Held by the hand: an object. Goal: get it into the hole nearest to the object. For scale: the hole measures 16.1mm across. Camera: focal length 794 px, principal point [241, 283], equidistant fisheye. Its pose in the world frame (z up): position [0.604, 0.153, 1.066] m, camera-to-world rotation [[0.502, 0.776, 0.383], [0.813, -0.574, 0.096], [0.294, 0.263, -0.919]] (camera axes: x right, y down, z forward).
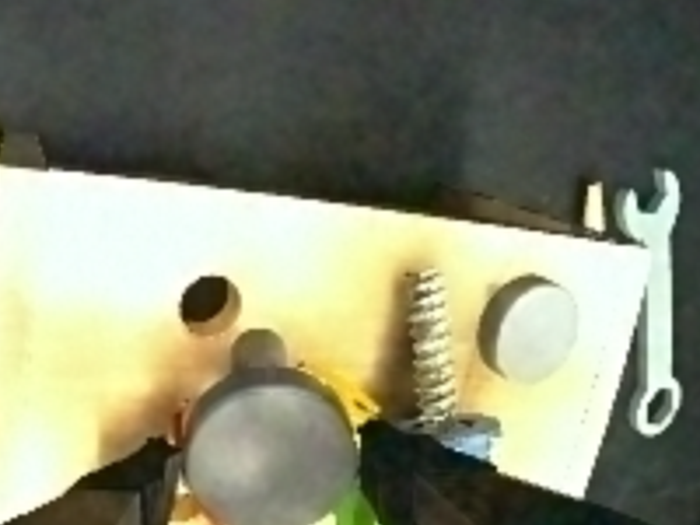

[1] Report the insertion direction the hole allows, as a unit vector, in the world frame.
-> [0.00, 0.00, -1.00]
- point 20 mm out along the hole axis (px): [233, 331]
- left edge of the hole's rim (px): [179, 308]
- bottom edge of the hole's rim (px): [211, 336]

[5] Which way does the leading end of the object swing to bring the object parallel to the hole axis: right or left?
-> left

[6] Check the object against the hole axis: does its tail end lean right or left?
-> left

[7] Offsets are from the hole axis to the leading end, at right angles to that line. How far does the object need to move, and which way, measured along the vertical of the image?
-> 9.8 mm toward the top
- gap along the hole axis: 11.3 mm
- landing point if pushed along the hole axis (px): [245, 339]
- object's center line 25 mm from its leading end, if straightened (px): [295, 393]

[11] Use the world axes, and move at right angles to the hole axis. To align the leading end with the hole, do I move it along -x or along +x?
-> -x

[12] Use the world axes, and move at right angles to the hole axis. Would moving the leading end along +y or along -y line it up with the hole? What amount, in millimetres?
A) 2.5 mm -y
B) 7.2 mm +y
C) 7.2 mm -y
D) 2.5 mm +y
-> A
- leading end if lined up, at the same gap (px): [223, 319]
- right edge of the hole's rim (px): [242, 303]

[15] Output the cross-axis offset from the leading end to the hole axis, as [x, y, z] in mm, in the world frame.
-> [-13.0, -2.5, 0.0]
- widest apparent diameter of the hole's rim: 64 px
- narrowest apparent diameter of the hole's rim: 59 px
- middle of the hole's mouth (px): [211, 306]
